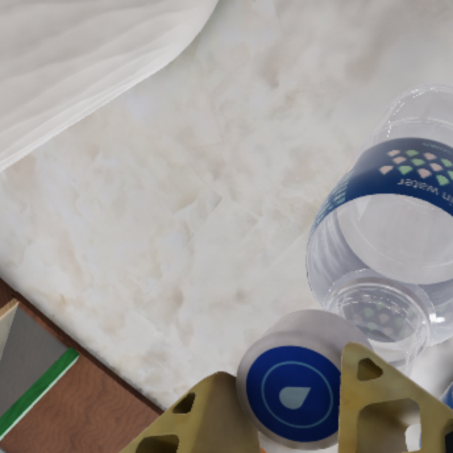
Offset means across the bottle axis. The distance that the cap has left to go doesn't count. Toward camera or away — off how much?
2.4 mm toward the camera.

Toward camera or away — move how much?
2.4 mm away from the camera.

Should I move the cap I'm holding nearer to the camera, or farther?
I should move it farther.

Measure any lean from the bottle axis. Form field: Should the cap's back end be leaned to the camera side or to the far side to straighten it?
The back end should be leaned 16.0° to the far side.

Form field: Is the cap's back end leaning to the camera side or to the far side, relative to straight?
The back end leans 16.0° to the camera side.

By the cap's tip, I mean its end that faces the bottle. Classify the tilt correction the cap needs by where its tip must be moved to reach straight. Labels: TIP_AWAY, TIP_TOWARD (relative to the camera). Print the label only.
TIP_TOWARD

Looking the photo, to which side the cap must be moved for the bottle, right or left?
Right
